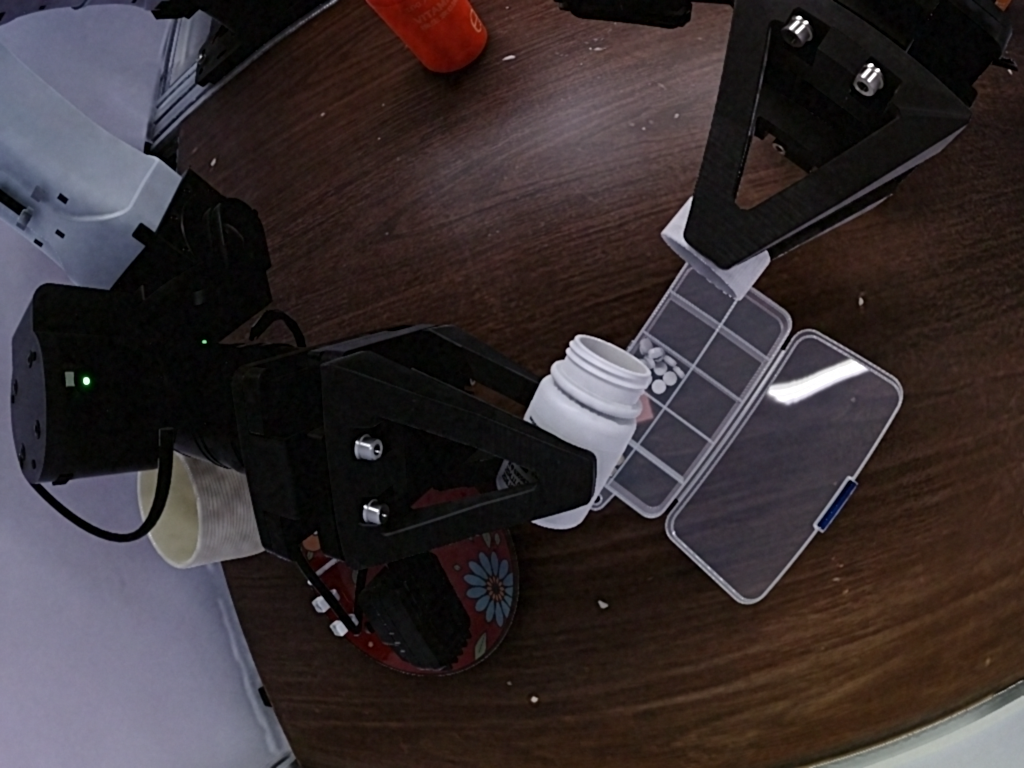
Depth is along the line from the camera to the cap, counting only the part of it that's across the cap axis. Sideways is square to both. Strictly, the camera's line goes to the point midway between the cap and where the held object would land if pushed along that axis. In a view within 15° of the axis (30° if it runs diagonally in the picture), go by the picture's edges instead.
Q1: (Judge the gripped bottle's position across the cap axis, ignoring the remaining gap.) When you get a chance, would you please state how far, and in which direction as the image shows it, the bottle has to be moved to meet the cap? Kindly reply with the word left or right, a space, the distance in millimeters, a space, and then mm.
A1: right 3 mm
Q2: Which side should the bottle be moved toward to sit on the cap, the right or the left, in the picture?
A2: right
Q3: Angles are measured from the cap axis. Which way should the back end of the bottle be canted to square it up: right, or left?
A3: It should be canted left.
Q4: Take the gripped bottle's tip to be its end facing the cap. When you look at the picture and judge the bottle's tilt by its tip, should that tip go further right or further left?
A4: The tip should go further right.
